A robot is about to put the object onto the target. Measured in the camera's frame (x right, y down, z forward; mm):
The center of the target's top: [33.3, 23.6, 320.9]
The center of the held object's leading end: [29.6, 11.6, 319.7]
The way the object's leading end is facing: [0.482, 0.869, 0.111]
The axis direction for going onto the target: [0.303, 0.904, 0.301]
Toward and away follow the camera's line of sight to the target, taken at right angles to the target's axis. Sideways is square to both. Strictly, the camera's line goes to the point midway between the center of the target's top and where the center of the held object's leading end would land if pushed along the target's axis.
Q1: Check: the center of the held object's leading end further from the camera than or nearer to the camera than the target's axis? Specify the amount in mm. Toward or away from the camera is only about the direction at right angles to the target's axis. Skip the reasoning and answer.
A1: 2.7 mm further
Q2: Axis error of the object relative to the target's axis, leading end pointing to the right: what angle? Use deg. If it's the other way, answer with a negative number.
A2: +11
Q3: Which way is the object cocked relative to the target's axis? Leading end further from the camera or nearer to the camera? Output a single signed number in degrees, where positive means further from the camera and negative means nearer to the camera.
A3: -10
